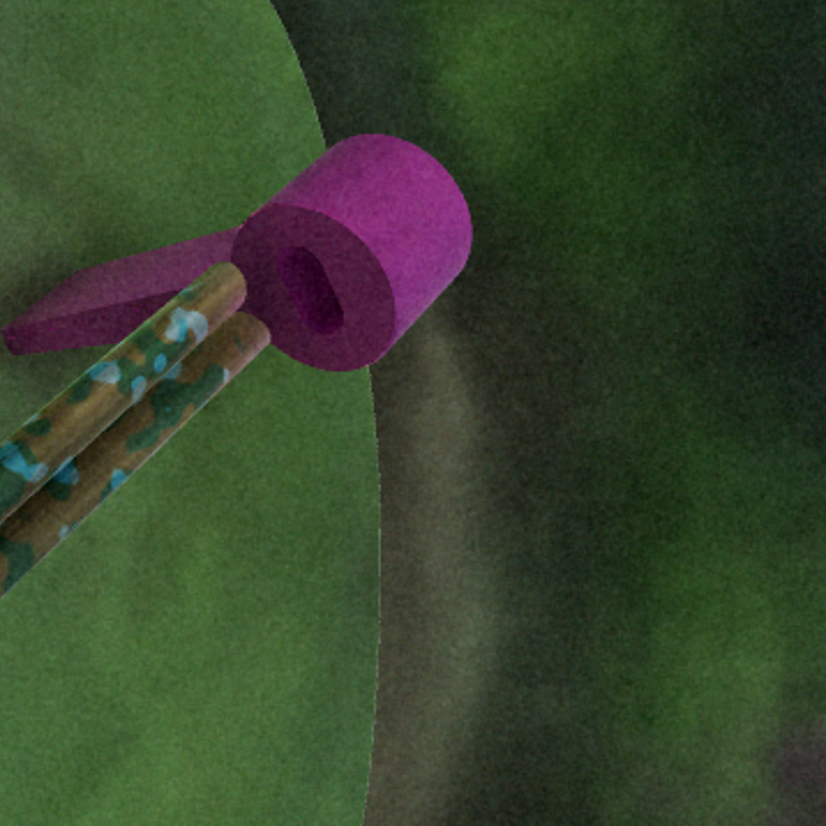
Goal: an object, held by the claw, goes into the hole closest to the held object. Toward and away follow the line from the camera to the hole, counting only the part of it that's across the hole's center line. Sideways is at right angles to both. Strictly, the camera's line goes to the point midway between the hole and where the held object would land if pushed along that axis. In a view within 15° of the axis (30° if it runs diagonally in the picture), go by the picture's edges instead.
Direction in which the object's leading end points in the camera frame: [0.60, -0.51, 0.62]
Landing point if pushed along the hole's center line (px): (298, 252)
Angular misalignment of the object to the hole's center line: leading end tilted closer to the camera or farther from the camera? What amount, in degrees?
0.2° farther
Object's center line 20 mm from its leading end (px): (159, 378)
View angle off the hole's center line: 44.3°
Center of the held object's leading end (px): (243, 302)
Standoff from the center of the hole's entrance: 14.7 mm
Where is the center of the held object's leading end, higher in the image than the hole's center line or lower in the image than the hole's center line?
Higher
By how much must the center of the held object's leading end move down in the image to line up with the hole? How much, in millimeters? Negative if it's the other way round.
+5.3
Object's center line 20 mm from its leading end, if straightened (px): (159, 378)
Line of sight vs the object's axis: 46.5°
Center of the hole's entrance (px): (310, 290)
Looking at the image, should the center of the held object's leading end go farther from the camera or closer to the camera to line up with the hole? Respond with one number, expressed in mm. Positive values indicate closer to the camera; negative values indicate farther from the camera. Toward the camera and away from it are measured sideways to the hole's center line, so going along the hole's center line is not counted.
-3.6
